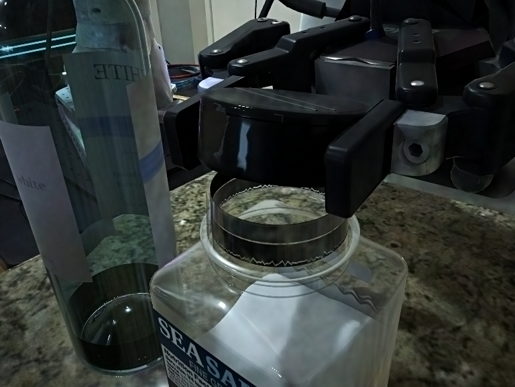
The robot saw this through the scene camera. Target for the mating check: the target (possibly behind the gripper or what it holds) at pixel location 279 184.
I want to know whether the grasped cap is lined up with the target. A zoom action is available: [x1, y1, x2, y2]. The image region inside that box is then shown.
[160, 10, 480, 330]
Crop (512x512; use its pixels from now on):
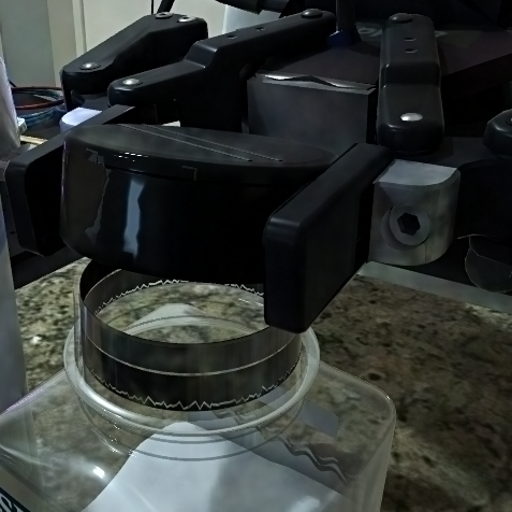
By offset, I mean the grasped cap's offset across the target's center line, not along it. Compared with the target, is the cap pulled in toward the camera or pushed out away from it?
Pushed out
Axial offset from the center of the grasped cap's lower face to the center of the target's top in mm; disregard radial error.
7 mm
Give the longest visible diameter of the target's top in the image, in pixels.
236 px
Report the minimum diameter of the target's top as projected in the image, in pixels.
122 px
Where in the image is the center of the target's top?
(190, 278)
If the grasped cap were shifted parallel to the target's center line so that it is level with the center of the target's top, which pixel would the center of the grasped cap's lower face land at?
(193, 272)
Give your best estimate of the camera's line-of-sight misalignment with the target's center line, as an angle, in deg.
59.0°
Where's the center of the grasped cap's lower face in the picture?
(192, 242)
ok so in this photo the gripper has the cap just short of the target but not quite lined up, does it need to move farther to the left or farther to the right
farther to the left
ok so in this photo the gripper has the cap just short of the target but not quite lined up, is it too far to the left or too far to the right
too far to the right
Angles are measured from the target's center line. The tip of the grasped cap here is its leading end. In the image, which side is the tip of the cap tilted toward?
Left
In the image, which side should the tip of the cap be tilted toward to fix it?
Right
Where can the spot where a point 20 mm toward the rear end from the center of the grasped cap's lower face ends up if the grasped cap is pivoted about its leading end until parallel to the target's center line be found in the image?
(192, 150)
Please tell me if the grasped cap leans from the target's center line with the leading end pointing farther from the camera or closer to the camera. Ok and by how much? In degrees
Closer, 13.9°
